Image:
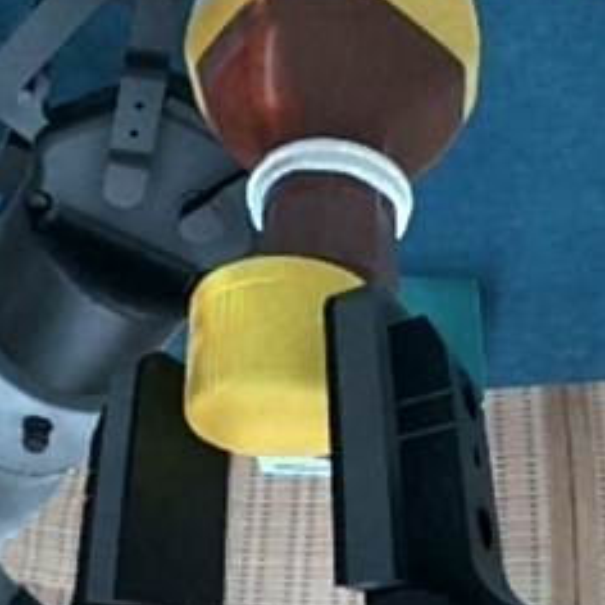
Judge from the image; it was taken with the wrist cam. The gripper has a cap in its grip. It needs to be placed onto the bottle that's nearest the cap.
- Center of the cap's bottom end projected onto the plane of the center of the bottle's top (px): (289, 273)
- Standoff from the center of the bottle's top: 7 mm
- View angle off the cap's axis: 57.6°
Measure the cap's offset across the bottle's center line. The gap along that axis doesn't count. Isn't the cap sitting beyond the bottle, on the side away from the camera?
No
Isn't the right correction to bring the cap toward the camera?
No
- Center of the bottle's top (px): (325, 294)
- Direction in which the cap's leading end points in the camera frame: [0.01, -0.83, 0.56]
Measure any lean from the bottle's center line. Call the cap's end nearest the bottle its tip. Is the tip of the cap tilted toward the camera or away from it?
away
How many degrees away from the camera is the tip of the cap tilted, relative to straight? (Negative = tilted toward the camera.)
1.6°
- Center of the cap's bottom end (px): (286, 309)
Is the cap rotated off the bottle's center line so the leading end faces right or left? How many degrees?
Left, 4.9°
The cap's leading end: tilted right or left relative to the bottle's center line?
Left
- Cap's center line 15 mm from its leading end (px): (286, 396)
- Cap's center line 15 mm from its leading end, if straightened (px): (278, 397)
